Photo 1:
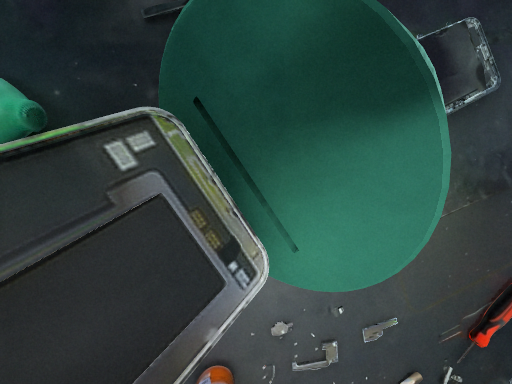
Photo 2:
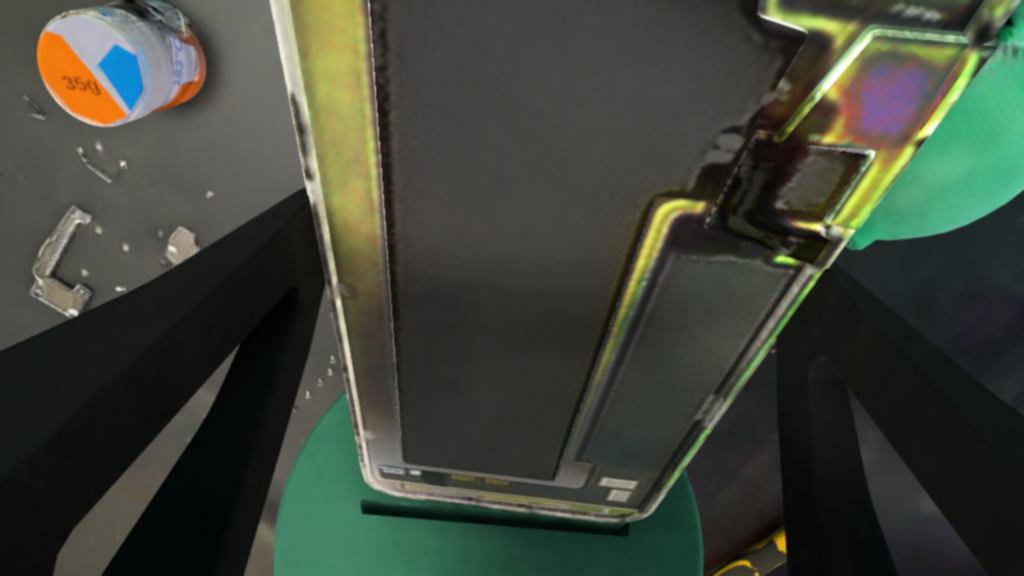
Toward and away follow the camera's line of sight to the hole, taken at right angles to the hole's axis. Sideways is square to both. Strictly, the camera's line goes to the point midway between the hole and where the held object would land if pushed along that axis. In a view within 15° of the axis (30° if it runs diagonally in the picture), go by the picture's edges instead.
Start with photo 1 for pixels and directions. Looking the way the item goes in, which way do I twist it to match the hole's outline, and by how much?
Counterclockwise, 2.3°
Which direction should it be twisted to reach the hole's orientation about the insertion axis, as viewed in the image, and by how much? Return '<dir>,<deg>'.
counterclockwise,2.3
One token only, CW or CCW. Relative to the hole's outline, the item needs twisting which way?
CCW
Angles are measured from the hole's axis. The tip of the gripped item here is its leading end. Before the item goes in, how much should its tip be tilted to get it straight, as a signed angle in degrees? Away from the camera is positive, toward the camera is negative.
+6.7°
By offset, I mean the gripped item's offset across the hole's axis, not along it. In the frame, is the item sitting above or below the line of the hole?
Above
